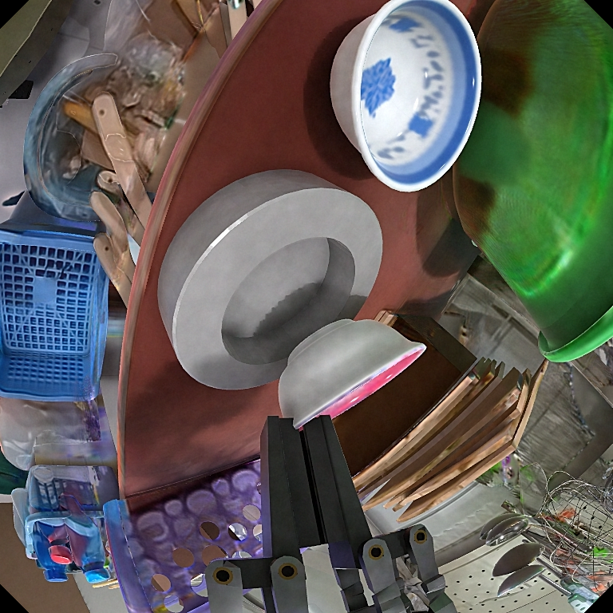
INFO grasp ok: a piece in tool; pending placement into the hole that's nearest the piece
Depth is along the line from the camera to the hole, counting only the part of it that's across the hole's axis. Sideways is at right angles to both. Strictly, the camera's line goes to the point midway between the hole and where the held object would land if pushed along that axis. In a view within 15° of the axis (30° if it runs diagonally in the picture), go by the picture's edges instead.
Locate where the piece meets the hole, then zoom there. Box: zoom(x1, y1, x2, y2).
zoom(180, 230, 420, 470)
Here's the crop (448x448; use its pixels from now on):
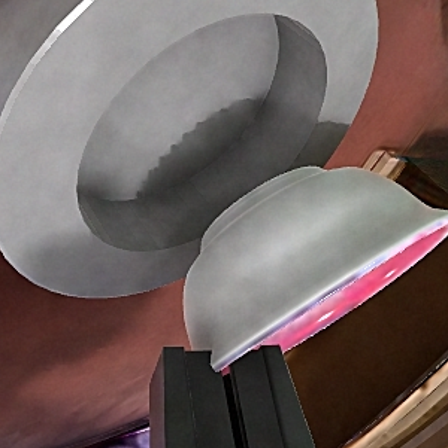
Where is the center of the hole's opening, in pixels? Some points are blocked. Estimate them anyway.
(215, 146)
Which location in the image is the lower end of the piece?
(263, 211)
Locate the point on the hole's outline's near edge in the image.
(143, 65)
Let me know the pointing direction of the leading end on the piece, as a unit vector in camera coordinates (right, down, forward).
[-0.50, -0.75, 0.42]
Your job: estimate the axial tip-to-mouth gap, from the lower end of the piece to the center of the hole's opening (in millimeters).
7.4 mm
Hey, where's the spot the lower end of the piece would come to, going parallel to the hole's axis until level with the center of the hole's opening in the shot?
(248, 194)
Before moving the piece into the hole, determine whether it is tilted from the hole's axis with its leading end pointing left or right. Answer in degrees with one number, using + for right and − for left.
8
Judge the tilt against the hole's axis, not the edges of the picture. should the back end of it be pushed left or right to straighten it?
right
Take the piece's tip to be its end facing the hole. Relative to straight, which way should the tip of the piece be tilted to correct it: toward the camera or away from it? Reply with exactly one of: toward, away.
away
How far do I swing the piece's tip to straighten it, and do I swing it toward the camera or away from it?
8°, away from the camera
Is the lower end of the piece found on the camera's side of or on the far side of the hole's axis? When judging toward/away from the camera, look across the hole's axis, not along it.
Far side
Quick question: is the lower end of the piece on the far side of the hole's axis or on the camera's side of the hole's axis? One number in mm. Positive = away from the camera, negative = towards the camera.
30.5
